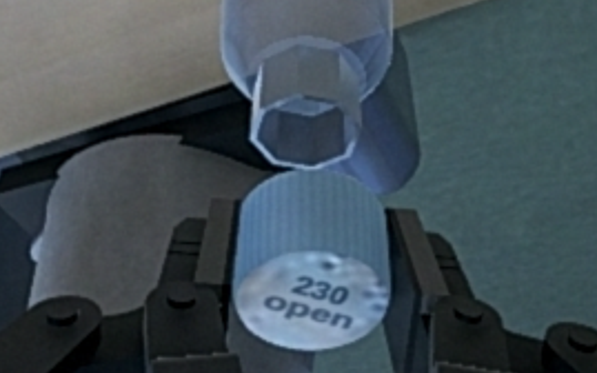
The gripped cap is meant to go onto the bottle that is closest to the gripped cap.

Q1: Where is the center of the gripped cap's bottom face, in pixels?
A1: (311, 221)

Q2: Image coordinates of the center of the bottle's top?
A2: (305, 133)

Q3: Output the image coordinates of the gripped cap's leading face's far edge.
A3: (310, 271)

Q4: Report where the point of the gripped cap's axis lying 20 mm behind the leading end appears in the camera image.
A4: (312, 294)

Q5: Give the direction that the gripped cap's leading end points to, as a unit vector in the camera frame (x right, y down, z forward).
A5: [-0.02, -0.54, 0.84]

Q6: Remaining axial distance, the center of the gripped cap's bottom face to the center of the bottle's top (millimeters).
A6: 25.1 mm

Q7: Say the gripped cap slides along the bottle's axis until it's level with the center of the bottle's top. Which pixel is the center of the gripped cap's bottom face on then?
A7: (311, 140)

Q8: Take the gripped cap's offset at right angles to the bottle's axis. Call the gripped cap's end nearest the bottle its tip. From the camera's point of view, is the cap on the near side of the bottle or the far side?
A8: The far side.

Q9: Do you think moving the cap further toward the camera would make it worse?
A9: No

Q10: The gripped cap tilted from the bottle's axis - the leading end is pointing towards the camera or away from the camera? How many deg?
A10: away, 7 deg

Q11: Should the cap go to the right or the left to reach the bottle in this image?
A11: The left

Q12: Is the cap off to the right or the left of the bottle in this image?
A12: The right

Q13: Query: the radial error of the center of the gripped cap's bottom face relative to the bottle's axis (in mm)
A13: 2.8 mm
